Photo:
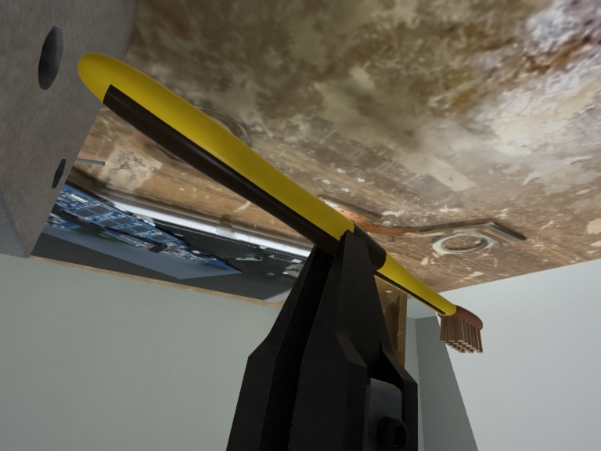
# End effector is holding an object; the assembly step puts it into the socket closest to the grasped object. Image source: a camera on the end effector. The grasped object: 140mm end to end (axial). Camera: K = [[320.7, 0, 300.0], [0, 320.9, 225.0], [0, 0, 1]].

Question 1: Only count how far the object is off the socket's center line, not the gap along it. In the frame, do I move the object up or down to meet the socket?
down
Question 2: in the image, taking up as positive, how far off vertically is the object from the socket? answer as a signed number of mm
+1.8 mm
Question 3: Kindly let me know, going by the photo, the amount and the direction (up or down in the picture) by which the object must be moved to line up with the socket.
Down, 1.8 mm
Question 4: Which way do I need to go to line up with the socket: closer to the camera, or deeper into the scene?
Deeper into the scene.
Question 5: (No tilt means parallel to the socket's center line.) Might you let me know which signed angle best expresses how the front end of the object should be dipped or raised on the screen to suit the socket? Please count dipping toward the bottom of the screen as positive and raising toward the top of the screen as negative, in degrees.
+11°
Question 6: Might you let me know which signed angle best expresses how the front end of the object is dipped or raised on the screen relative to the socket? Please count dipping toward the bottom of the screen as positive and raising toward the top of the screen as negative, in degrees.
-11°
